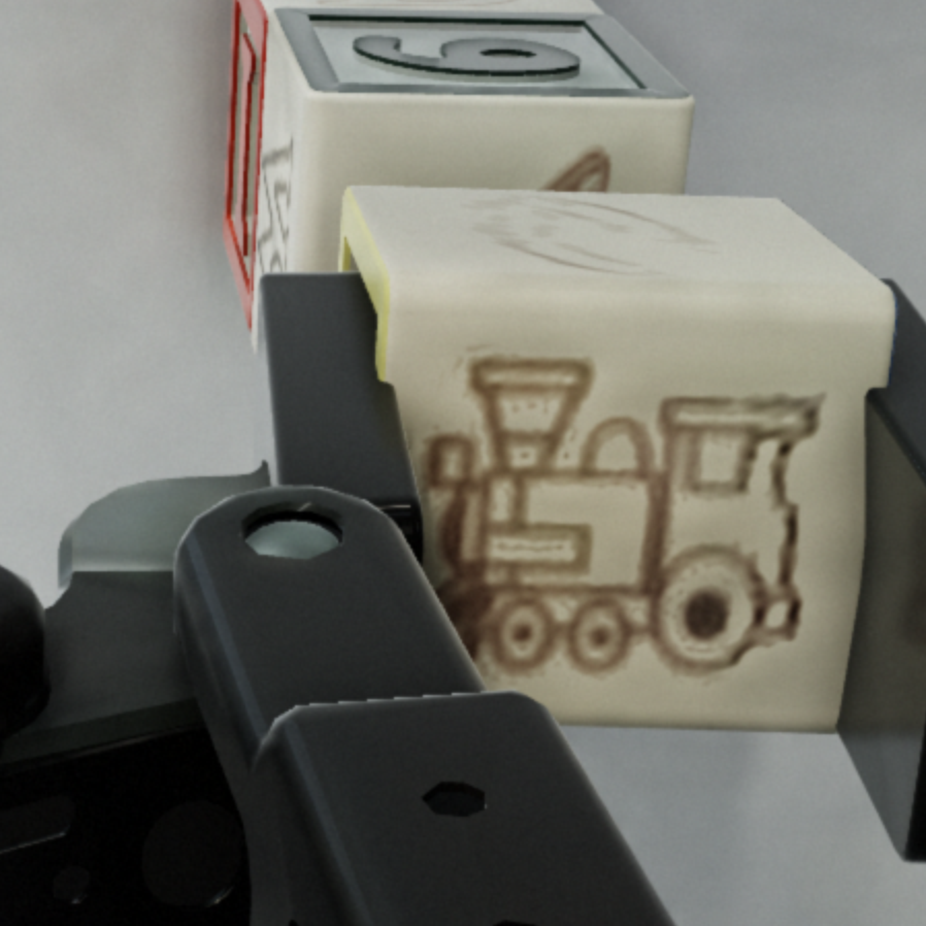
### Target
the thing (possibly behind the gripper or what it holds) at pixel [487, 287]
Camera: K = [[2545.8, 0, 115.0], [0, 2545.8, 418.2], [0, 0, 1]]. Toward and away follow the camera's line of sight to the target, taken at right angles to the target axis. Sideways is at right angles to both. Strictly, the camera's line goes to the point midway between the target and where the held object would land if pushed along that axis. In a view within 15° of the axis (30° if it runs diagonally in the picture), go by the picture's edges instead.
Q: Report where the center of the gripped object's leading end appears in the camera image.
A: (544, 385)
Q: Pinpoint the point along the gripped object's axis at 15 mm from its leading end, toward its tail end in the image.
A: (581, 447)
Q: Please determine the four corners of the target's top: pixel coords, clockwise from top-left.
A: (308, 90), (701, 98), (656, 471), (284, 467)
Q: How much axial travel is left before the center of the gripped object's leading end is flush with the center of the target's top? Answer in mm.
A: 20.2 mm
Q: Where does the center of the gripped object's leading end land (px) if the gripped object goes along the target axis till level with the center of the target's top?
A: (490, 290)
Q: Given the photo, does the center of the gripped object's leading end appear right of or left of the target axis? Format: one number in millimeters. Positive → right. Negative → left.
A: 0.1
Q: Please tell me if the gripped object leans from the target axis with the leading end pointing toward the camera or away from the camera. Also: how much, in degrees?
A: 6° away
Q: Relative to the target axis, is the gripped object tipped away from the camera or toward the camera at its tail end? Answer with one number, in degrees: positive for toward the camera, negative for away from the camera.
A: 6
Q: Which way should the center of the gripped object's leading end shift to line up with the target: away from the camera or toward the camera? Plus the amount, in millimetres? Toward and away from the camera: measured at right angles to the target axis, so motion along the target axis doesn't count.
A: 0.3 mm toward
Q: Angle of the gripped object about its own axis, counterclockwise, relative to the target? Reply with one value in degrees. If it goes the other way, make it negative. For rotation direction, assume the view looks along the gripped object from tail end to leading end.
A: 0
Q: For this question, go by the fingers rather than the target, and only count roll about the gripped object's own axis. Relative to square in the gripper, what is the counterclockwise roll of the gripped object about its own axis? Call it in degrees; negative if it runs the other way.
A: -2
